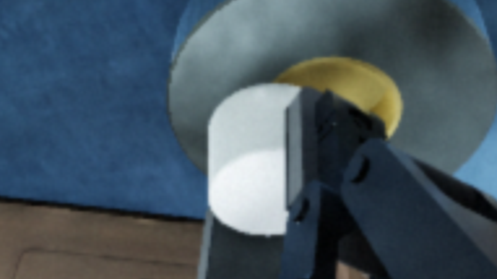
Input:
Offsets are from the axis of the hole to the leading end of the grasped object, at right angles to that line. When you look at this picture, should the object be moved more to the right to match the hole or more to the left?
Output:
right
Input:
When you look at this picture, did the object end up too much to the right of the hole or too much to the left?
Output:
left
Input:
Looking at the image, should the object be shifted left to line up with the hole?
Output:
No
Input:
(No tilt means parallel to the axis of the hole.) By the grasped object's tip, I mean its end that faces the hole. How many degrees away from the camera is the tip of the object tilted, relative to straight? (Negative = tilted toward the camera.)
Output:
-3°
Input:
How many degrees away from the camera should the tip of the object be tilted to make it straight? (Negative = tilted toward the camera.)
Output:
3°
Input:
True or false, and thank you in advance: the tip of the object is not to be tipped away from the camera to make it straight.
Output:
False
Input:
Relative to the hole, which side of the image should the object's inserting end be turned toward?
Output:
Right
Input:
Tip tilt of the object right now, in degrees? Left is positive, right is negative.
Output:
+7°
